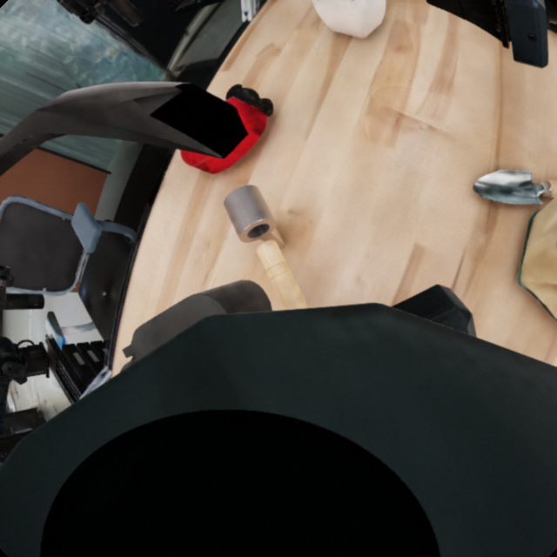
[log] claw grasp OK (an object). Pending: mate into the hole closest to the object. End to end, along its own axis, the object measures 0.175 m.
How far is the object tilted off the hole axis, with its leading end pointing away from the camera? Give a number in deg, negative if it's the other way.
-11

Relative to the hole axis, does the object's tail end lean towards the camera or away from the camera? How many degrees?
11° away

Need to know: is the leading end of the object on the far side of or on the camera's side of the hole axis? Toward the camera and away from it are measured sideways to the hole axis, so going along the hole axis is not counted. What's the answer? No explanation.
Far side

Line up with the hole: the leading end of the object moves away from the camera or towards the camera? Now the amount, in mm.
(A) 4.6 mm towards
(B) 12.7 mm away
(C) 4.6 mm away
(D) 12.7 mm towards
D
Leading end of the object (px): x=264, y=242
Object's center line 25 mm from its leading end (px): x=278, y=271
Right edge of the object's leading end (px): x=272, y=238
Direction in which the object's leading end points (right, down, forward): [-0.45, -0.89, 0.04]
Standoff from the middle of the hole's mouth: 5.2 mm
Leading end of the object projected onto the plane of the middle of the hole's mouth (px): x=261, y=237
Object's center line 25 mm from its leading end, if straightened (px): x=278, y=271
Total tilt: 11°
